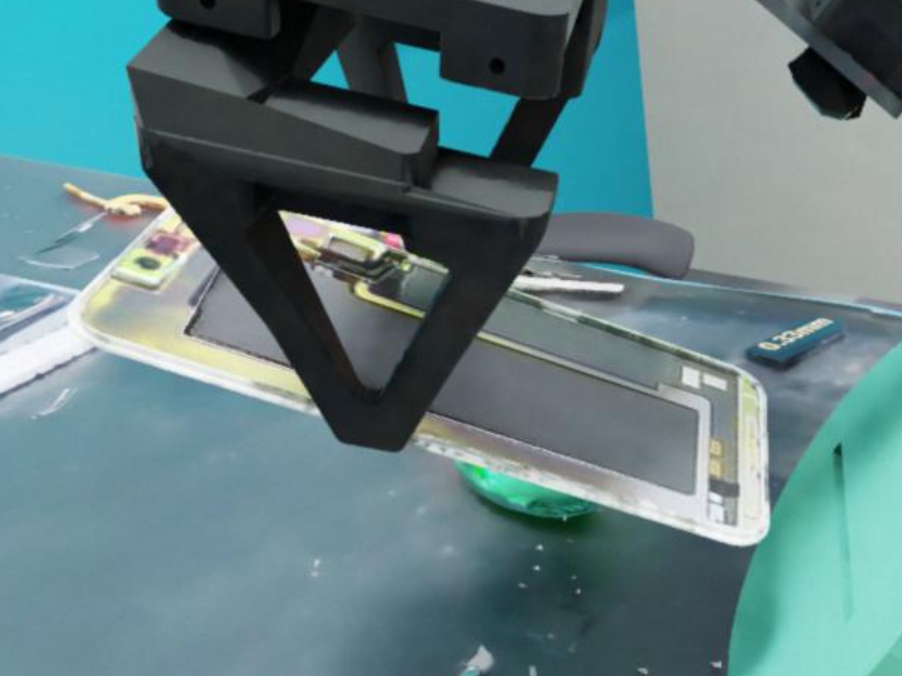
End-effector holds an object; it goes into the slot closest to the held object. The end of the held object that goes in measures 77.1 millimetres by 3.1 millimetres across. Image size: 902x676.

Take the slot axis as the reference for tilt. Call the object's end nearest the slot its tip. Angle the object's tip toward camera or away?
away

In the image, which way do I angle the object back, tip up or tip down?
Tip down

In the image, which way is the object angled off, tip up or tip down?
Tip up

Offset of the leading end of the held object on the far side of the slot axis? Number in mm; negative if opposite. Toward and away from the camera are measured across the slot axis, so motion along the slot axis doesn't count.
6.4

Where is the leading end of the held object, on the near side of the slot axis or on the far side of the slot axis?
far side

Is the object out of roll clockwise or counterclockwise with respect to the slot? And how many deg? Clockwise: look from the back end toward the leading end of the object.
clockwise, 2 deg
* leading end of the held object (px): (769, 459)
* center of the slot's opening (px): (842, 524)
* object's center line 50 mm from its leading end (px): (592, 398)
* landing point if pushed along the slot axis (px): (845, 499)
